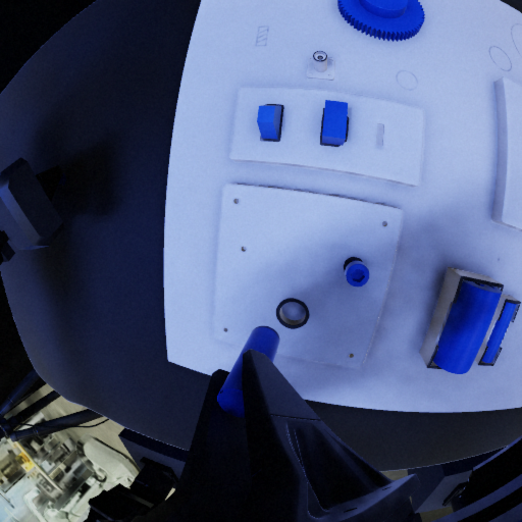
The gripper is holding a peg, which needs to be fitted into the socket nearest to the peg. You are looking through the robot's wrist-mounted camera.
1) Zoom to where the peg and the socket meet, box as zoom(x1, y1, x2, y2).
zoom(190, 260, 340, 410)
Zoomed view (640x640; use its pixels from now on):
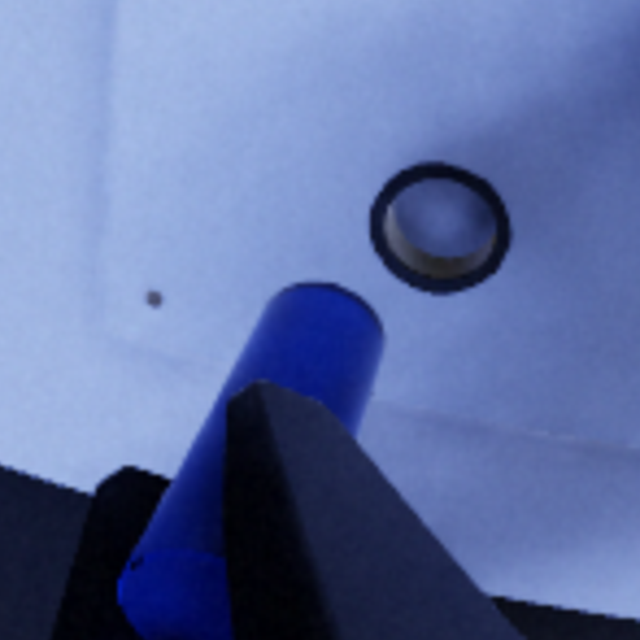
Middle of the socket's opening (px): [440, 231]
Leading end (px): [322, 334]
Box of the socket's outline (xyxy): [385, 179, 495, 280]
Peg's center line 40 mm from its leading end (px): [231, 547]
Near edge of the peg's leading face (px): [341, 283]
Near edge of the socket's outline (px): [458, 182]
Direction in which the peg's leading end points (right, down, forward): [0.23, -0.25, 0.94]
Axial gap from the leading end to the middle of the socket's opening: 34.3 mm
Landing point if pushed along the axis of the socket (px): [373, 222]

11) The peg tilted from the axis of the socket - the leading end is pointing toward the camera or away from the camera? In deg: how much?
Toward, 1°
